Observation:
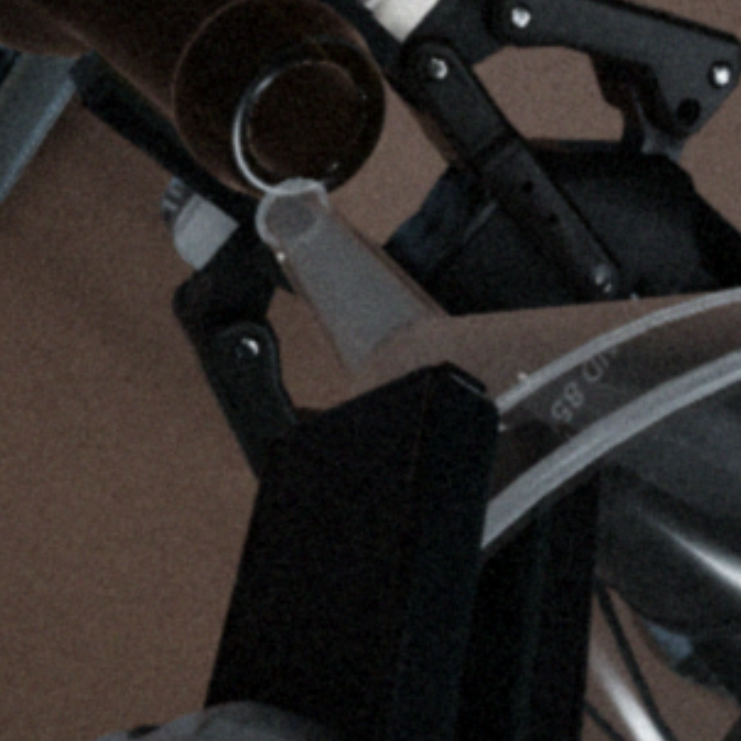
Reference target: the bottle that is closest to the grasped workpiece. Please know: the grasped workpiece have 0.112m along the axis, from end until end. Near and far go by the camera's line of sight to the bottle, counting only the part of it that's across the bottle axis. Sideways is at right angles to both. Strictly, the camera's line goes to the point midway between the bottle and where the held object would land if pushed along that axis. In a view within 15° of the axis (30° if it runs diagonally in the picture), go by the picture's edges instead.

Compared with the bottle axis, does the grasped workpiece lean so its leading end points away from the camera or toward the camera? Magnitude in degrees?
Away, 1°
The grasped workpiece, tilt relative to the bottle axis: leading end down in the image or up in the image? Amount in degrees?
Up, 4°
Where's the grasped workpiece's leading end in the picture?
(291,211)
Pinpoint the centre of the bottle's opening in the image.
(309,122)
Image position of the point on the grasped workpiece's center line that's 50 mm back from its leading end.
(434,398)
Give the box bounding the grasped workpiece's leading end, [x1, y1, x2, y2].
[253, 175, 327, 245]
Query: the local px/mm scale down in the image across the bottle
6.4
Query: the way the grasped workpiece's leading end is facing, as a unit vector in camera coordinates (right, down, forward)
[-0.43, -0.38, 0.82]
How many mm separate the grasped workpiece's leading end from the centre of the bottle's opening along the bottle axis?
4 mm
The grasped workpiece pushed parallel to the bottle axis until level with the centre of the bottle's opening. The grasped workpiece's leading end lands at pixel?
(281,201)
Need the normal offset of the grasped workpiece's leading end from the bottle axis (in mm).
14 mm
